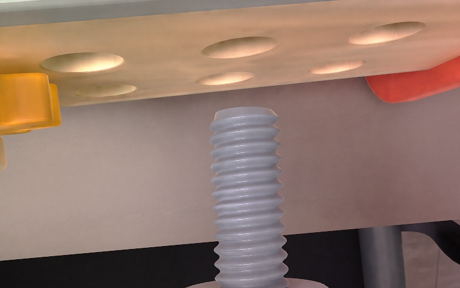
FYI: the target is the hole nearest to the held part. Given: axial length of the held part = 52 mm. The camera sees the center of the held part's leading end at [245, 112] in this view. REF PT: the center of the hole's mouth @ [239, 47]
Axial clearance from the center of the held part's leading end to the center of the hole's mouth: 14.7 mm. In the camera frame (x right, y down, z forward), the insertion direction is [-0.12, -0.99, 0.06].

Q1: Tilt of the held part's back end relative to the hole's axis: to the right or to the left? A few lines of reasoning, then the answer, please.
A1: Leading end at [245, 112]
30 mm back along its center line: [252, 248]
If it were straight, that would be at [262, 246]
The difference has a component of 10.4 px to the left
At about 4.57 px/mm, that's 10.4 / 4.57 = 2.3 mm
Its back end leans asin(2.3 / 30) = 4° that way, so its leading end points to the right
Answer: Left
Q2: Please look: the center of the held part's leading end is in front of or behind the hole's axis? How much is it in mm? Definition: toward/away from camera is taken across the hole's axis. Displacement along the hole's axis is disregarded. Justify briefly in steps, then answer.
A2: Leading end at [245, 112], hole at [239, 47]
Gap along the axis ≈ 14.7 mm
Pushed straight in, it lands at [237, 47]
Its miss has a component of 0.3 px toward the viewer
Scale that way ≈ 1.13 px/mm
Offset = 0.3 / 1.13 = 0.3 mm
Answer: In front, 0.3 mm
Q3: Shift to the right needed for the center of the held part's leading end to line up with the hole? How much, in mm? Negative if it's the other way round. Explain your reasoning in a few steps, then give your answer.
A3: Leading end at [245, 112], hole at [239, 47]
Gap along the axis ≈ 14.7 mm
Pushed straight in, it lands at [237, 47]
Its miss has a component of 2.3 px to the left
Scale that way ≈ 4.41 px/mm
Offset = 2.3 / 4.41 = 0.5 mm
Answer: +0.5
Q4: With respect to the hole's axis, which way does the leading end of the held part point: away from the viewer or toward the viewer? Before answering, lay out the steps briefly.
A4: If it were straight, the held part would be seen about 83° from end-on
It's seen about 79° from end-on
Its back end leans 83 - 79 = 4° toward the viewer, so its leading end points away from the viewer
Answer: Away
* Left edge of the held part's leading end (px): [213, 113]
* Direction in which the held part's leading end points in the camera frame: [-0.04, -0.99, 0.13]
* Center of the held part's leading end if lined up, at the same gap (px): [248, 112]
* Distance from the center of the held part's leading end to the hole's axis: 0.6 mm
